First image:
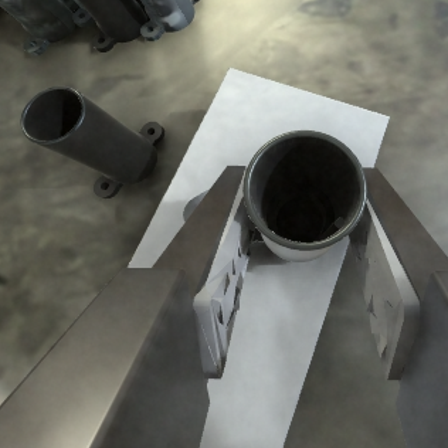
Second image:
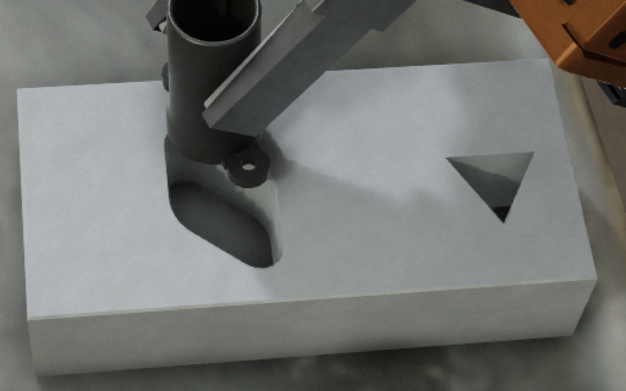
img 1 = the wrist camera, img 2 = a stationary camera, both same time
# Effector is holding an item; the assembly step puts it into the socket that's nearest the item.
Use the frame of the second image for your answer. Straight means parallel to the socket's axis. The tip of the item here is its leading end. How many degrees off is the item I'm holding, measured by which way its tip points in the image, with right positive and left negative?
2°

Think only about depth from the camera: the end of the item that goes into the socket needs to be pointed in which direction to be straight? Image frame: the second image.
Away from the camera

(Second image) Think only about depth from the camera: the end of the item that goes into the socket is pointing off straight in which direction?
Toward the camera

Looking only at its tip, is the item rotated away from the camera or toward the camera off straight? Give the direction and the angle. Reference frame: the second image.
Toward the camera, 3°

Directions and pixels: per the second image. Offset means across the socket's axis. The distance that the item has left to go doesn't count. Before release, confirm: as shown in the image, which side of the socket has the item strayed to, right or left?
Left

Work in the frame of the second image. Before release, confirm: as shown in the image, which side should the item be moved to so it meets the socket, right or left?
Right

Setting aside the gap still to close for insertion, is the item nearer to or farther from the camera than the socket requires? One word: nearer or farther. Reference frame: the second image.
farther

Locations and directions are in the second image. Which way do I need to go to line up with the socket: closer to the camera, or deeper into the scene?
Closer to the camera.

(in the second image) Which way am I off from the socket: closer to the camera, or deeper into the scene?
Deeper into the scene.
